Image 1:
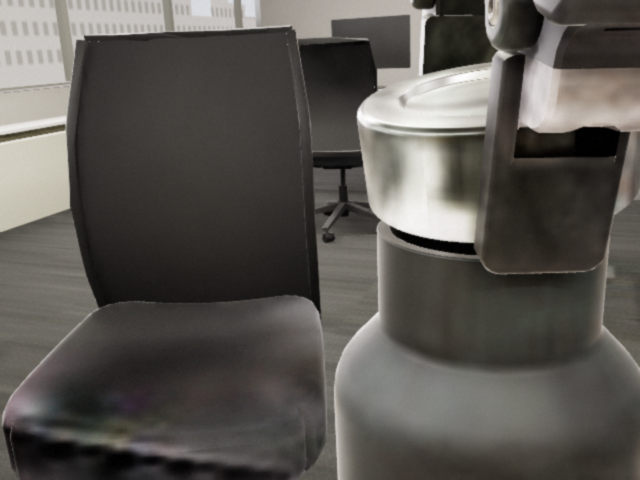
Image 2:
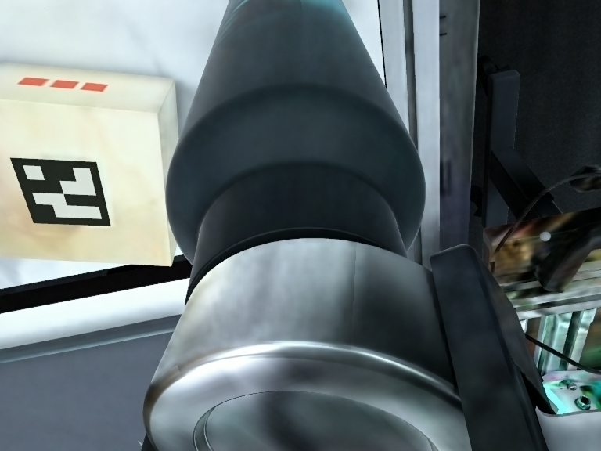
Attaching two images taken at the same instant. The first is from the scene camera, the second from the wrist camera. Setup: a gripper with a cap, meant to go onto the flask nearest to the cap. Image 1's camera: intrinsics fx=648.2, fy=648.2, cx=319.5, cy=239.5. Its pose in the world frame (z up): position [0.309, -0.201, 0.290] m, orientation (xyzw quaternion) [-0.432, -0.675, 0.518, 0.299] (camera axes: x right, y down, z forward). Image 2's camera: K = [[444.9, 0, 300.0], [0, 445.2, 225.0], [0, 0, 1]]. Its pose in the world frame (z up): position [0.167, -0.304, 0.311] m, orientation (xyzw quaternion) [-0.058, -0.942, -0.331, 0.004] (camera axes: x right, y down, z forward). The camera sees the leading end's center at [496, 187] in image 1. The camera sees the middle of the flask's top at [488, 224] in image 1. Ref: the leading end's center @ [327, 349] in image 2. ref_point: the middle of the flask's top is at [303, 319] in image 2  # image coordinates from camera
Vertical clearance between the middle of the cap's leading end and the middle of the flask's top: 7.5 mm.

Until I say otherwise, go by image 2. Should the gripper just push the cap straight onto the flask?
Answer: No. Swing the cap's rear end 10.3° right and 2.1° away from the camera, pivoting on its leading end. Move the cap 4 mm left and 1 mm towards the camera. Then guide it straight on.
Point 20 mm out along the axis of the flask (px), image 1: [491, 132]
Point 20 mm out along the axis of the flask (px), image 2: [309, 410]
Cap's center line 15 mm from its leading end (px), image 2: [319, 422]
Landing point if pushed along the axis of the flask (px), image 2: [323, 319]
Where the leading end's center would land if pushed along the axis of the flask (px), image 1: [495, 220]

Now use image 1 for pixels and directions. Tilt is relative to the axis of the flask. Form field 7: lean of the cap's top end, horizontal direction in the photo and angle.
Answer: Left, 4.4°

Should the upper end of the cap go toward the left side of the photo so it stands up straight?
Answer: No
